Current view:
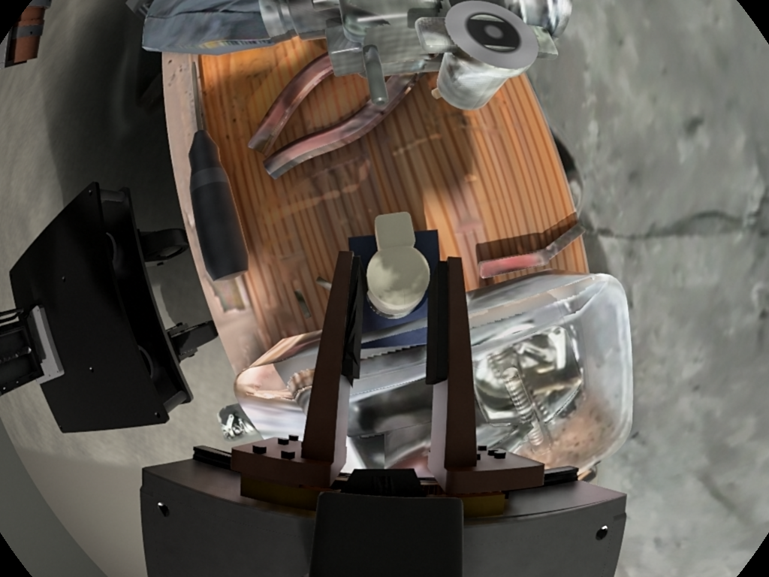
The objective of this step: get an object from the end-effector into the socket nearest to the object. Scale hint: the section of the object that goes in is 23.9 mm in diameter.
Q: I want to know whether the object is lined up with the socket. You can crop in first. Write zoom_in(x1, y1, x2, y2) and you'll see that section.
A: zoom_in(310, 250, 470, 410)
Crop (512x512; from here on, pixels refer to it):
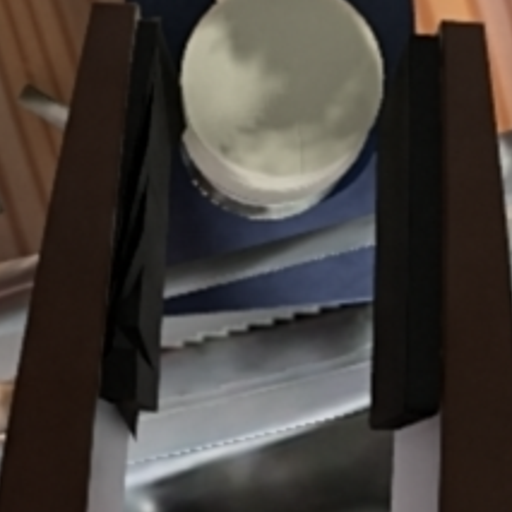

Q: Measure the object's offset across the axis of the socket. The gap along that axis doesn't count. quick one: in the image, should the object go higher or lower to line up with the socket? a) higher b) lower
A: a

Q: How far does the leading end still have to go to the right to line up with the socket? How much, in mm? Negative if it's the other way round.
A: 4.0

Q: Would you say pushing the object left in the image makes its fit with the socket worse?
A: Yes

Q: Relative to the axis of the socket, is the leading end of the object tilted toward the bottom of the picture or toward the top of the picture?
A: Down

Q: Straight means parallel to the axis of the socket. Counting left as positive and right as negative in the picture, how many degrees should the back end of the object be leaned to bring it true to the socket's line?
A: 2°

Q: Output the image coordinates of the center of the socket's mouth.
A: (293, 119)

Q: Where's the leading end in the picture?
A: (265, 132)

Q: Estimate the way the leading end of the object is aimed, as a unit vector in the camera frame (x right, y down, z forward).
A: [-0.02, 0.17, 0.99]

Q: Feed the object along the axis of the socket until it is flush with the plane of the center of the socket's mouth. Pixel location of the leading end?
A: (265, 127)

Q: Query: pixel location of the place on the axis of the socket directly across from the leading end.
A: (294, 124)

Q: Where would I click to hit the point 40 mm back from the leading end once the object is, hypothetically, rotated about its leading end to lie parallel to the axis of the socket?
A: (273, 192)
